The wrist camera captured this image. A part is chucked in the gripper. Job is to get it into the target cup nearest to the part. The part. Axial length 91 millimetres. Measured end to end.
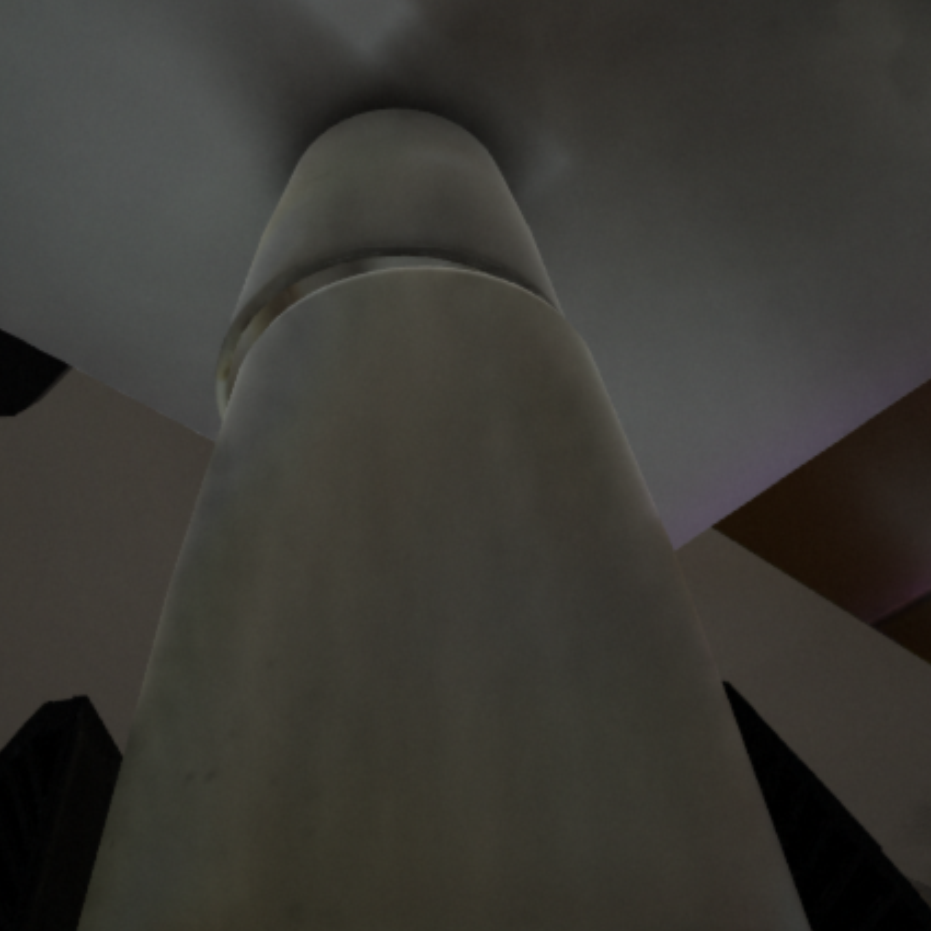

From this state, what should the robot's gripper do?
Tilt the part's tail end 8.1° closer to the camera, pivoting on its leading end. Shift the part 0.37 cm left and 1.93 cm farther from the camera. Then push it straight in.
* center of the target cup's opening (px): [400, 400]
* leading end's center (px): [417, 386]
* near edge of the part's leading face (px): [415, 260]
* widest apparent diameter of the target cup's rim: 343 px
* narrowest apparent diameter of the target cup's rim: 257 px
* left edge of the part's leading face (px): [247, 393]
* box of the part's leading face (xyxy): [246, 260, 584, 483]
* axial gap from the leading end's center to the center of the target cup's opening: 1.73 cm
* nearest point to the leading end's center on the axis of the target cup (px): [400, 458]
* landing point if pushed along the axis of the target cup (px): [415, 331]
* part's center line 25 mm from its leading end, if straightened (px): [421, 487]
